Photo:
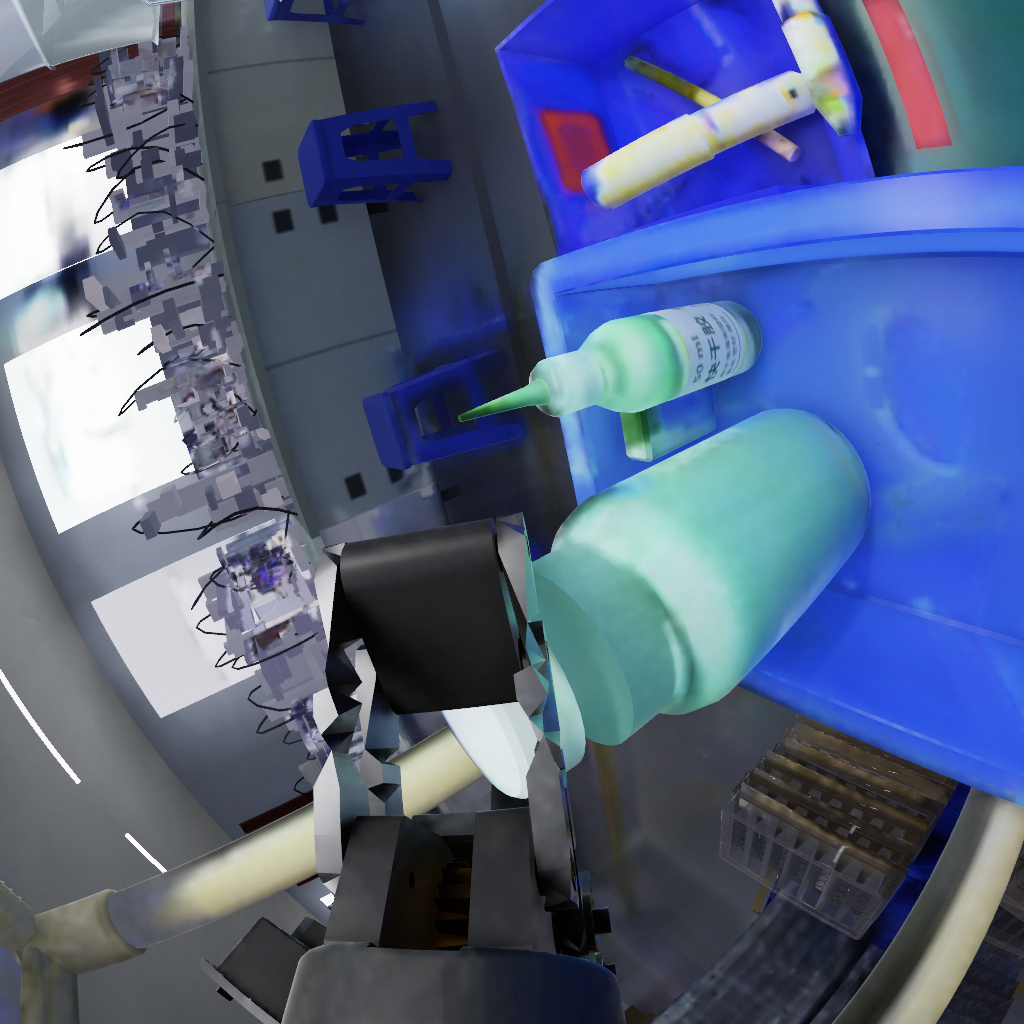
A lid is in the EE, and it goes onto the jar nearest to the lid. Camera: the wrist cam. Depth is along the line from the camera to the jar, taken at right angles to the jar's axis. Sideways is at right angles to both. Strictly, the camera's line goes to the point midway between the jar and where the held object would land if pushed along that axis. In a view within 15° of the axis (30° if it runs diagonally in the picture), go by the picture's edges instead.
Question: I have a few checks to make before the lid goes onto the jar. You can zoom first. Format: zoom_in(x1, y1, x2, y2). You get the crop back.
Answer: zoom_in(410, 520, 720, 830)
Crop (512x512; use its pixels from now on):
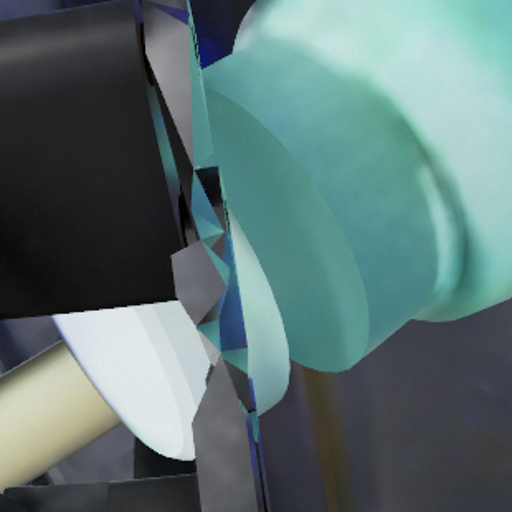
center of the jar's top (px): (247, 235)
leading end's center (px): (171, 257)
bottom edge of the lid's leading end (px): (264, 408)
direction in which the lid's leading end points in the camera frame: [0.82, -0.34, 0.46]
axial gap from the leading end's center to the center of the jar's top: 11.2 mm
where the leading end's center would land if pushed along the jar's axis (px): (219, 228)
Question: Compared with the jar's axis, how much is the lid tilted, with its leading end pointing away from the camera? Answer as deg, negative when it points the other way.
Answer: 1
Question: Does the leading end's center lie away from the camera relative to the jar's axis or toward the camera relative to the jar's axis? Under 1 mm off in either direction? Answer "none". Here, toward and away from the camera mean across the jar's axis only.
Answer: away
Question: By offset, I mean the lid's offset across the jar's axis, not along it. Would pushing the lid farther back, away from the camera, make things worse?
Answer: Yes
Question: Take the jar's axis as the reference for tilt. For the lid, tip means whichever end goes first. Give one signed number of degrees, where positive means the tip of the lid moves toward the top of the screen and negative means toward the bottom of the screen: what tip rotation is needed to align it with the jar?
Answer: 2
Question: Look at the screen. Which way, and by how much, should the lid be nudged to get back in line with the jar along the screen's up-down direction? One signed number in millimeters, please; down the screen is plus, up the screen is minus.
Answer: +3.9 mm
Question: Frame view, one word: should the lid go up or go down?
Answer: down
